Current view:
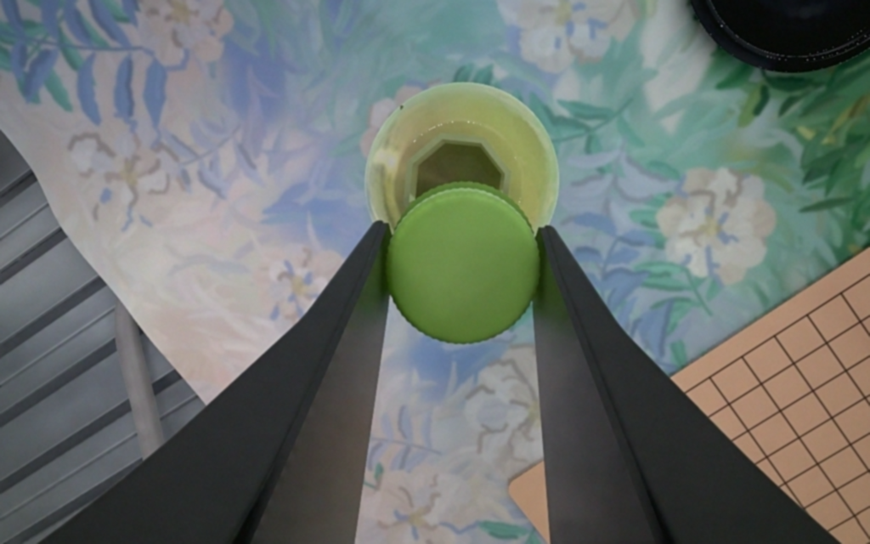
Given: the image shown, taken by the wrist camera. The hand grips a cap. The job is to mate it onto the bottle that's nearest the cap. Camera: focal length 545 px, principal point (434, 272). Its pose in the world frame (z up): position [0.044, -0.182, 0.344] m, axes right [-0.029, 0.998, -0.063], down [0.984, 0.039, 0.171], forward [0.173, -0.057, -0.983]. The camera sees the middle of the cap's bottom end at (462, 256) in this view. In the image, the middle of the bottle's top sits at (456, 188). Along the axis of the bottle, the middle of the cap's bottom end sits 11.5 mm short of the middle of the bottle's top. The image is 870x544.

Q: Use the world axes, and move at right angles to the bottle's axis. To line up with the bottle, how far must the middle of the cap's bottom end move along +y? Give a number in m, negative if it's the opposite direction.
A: -0.0021
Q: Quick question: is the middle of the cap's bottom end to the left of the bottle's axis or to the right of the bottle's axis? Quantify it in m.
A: 0.0017 m right
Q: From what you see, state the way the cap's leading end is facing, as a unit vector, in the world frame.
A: [-0.01, -0.01, -1.00]
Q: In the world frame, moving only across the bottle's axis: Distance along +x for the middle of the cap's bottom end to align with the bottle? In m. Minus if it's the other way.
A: -0.0148
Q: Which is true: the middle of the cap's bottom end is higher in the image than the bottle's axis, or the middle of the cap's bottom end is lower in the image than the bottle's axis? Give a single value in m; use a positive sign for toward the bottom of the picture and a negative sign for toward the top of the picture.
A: 0.0149
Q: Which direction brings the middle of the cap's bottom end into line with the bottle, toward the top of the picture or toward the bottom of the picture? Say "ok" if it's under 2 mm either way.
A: up
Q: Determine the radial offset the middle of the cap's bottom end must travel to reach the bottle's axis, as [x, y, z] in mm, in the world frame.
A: [-14.8, -2.1, 0.0]
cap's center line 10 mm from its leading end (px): (462, 263)
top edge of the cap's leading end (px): (463, 181)
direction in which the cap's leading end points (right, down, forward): [0.05, -0.18, 0.98]
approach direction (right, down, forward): [0.06, -0.17, 0.98]
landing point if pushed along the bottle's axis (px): (463, 249)
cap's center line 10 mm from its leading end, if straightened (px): (462, 263)
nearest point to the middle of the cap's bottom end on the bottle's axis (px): (455, 189)
